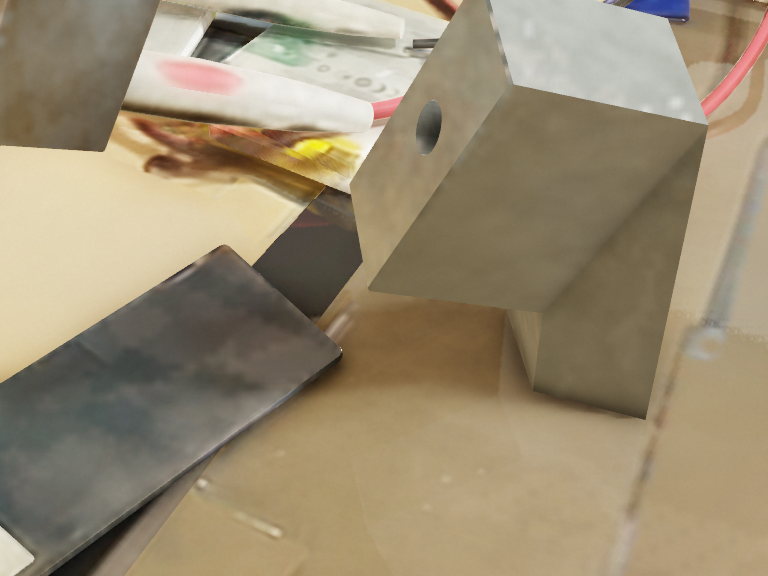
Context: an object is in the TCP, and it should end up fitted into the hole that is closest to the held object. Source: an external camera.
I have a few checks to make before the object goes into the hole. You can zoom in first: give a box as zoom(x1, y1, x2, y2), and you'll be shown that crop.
zoom(190, 0, 490, 300)
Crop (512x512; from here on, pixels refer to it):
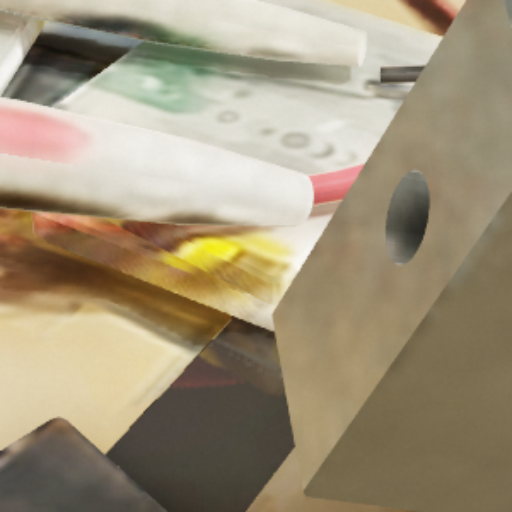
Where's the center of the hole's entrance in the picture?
(407,217)
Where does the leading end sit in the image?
(297,199)
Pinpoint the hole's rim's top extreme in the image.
(416,169)
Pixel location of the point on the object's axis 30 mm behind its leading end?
(62,162)
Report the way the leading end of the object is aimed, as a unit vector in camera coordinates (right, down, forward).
[0.81, 0.05, 0.59]
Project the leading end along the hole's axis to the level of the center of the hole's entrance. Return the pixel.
(407,220)
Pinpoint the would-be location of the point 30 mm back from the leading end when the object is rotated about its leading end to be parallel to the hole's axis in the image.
(41,152)
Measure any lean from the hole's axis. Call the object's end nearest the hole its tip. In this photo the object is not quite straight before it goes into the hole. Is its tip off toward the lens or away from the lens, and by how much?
Away from the lens, 12°
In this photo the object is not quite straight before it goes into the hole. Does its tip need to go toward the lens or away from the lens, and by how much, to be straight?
Toward the lens, 12°
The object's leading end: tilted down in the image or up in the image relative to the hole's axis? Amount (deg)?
up, 1°
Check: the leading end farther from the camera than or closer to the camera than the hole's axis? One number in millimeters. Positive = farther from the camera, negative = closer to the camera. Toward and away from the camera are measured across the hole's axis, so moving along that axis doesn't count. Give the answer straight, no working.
0
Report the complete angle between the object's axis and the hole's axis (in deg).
12°
